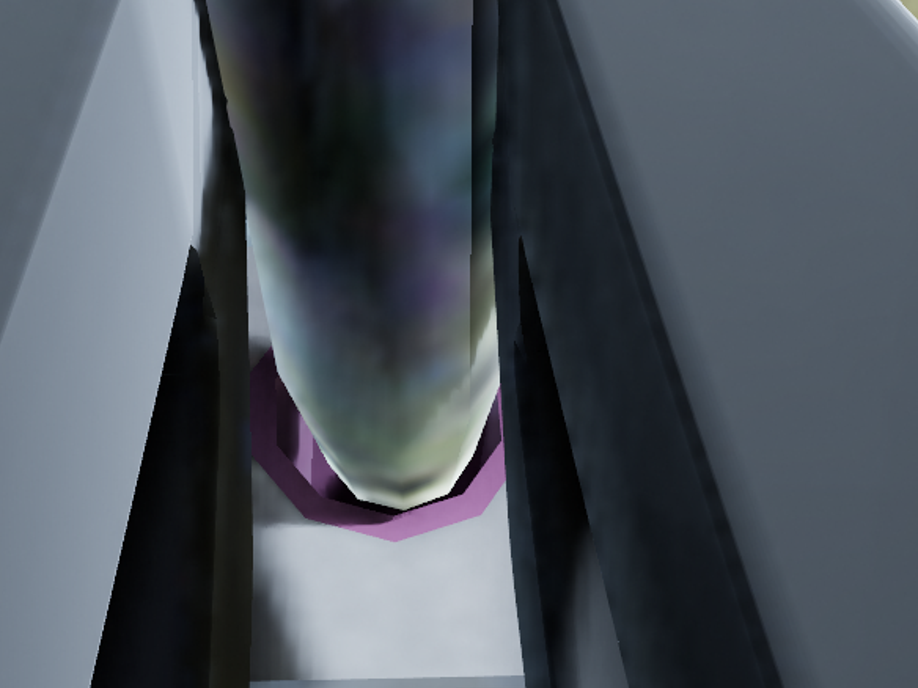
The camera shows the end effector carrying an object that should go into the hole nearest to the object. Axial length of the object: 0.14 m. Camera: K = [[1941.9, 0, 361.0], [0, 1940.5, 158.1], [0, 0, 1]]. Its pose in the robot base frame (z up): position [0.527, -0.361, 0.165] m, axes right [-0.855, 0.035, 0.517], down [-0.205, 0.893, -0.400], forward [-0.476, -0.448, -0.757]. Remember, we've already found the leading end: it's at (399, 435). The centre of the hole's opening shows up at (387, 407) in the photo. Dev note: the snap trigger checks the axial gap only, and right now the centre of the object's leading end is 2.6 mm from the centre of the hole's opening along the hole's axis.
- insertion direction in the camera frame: [-0.04, 0.62, 0.79]
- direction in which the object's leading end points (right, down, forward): [0.05, 0.50, 0.86]
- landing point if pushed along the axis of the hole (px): (396, 465)

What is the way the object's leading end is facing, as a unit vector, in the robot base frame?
[-0.55, 0.06, -0.83]

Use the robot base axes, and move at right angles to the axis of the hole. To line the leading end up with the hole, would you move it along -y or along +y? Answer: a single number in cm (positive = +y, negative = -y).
-0.3

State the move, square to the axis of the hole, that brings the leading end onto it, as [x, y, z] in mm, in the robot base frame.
[-0.1, -2.9, -0.6]

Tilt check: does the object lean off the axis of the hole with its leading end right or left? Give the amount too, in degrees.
4 deg right

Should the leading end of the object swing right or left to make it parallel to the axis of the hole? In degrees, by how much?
4 deg left

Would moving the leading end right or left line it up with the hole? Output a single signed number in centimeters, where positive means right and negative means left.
-0.1

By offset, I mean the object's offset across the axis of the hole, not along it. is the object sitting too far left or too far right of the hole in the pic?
too far right

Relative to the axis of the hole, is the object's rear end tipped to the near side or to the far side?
near side

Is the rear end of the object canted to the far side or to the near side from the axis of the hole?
near side

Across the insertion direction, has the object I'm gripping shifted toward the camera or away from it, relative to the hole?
It has shifted toward the camera.
